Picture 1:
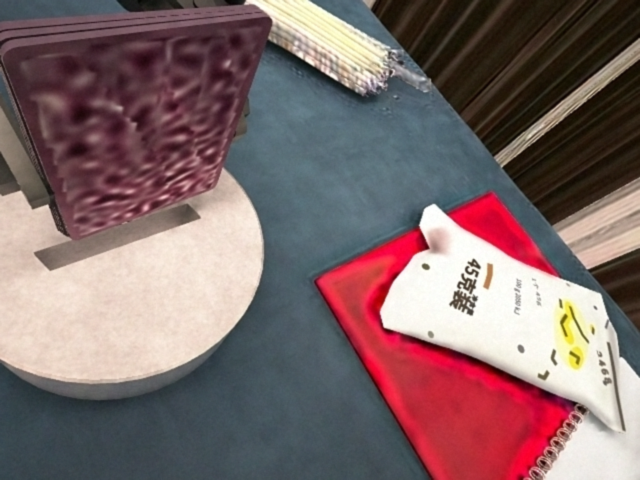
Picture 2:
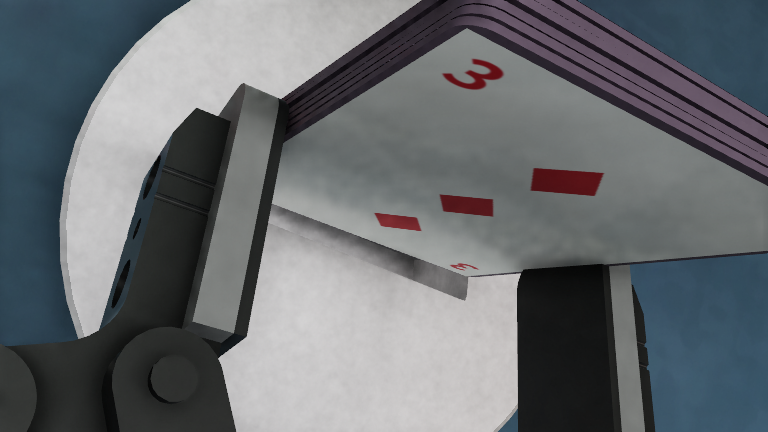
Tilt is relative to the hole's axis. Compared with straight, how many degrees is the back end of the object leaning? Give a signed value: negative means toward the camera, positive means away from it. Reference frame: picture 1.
-5°
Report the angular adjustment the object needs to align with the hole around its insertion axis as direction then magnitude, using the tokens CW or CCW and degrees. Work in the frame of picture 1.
CW 2
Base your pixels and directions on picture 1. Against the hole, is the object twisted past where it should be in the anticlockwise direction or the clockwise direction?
anticlockwise
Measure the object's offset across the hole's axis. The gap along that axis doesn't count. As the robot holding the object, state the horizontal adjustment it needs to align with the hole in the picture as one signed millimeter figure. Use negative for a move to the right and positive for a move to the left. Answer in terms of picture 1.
+6.2 mm
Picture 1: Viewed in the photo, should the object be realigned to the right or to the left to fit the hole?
Left
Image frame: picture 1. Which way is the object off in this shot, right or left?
It's off to the right.
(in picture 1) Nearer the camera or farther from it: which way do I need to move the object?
Nearer the camera.
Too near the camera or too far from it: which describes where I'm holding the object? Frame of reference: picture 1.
Too far from it.
